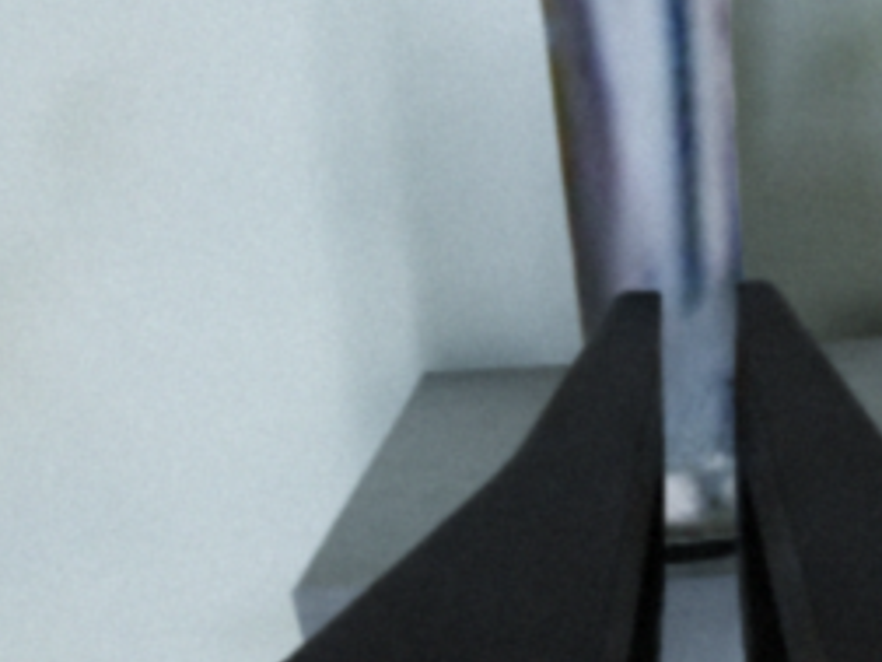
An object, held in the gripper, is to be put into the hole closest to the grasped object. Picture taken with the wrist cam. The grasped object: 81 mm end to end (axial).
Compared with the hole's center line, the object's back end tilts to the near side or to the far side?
Near side
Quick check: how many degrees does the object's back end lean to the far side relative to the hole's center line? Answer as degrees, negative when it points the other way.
-15
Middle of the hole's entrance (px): (689,547)
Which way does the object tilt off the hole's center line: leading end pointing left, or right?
Left
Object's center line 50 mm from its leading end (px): (643,60)
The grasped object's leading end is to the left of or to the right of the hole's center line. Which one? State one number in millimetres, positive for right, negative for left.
-0.4
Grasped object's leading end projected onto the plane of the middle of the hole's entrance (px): (689,572)
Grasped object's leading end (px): (685,545)
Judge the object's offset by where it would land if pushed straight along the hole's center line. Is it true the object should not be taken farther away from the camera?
No
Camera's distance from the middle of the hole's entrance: 13.9 cm
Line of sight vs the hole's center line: 60°
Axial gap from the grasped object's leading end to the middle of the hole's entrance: 3.0 mm
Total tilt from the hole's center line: 15°
